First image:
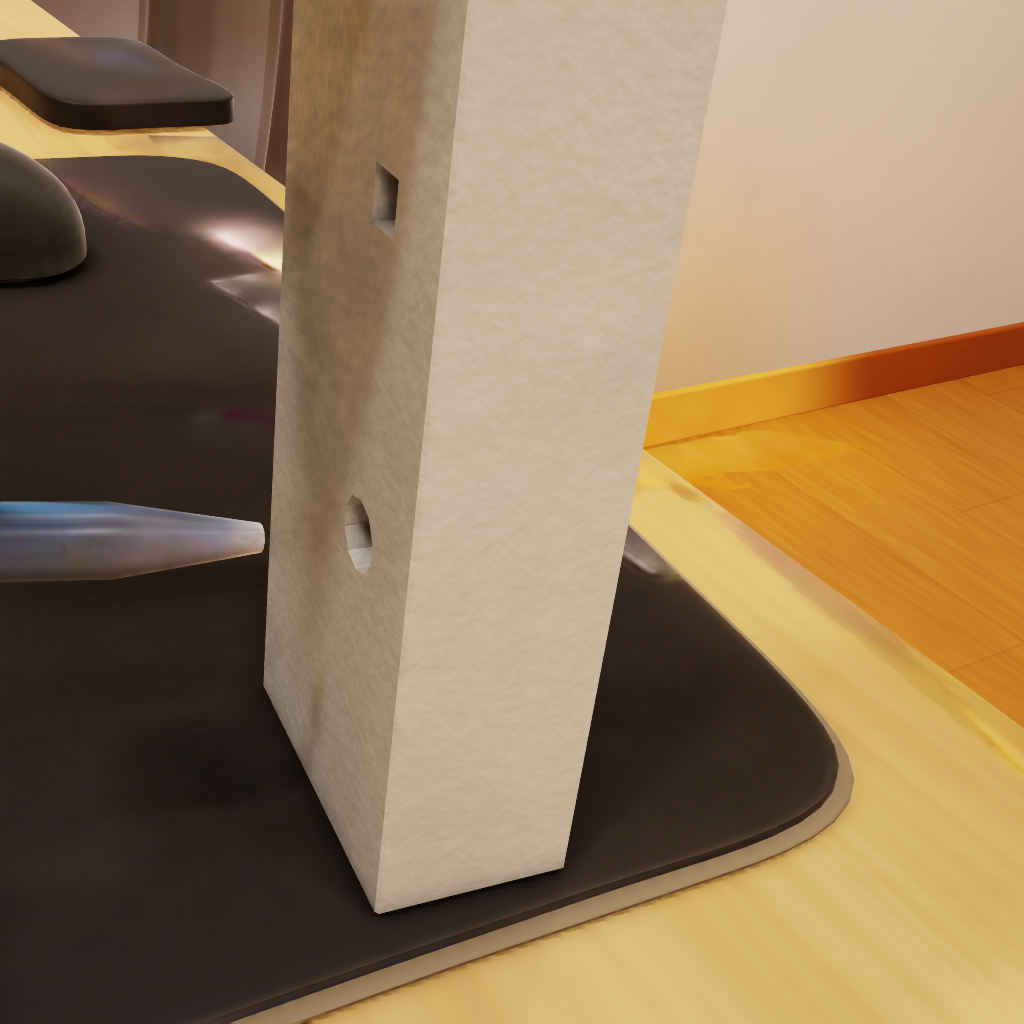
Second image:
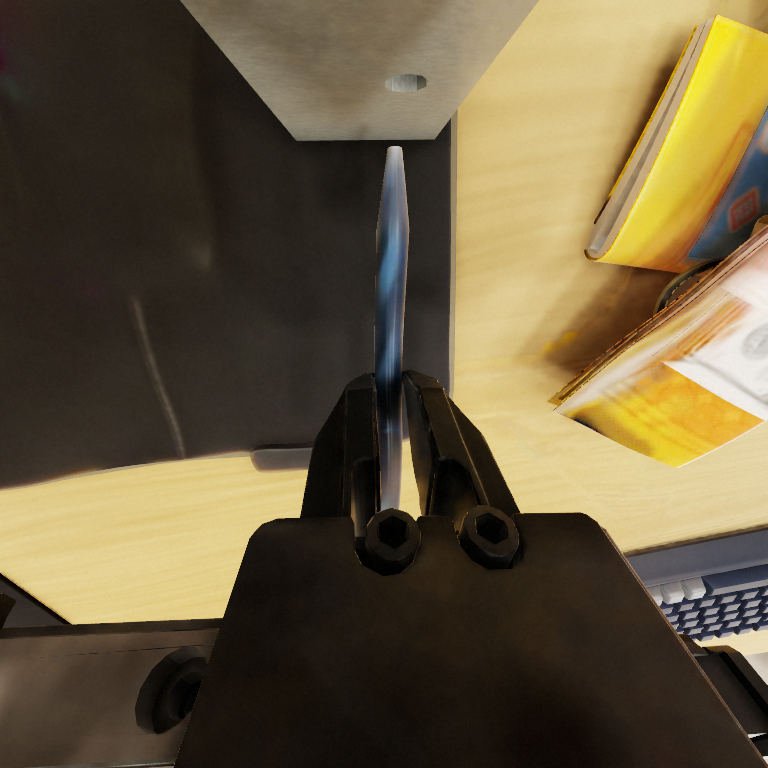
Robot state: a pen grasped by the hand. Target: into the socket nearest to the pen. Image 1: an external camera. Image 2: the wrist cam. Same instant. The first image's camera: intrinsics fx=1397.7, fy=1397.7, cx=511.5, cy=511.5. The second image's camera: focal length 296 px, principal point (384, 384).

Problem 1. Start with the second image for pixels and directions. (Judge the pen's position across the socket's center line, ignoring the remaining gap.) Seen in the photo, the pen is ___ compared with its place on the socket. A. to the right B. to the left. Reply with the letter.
B

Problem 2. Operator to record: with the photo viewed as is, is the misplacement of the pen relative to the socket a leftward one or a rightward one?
Leftward

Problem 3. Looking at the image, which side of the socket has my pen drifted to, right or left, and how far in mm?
Left, 2.9 mm

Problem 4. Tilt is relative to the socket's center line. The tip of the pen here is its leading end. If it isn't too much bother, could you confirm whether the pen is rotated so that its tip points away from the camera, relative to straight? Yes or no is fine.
Yes
